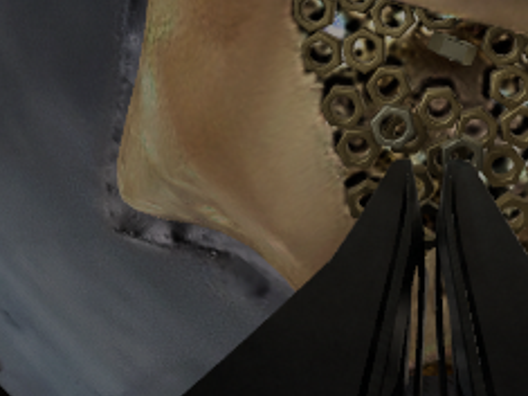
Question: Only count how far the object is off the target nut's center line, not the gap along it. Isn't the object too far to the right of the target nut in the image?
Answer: Yes
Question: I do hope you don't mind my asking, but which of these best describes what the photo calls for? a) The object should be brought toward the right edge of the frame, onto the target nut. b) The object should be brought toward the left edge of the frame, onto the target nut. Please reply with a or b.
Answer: b
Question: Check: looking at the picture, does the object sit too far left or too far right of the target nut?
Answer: Too far right
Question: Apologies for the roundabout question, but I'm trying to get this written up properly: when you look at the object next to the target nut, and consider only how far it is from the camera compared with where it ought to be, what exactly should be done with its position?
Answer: Move it closer to the camera
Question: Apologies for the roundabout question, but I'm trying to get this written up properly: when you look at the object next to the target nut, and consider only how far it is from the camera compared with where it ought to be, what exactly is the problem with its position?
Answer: It's too far from the camera
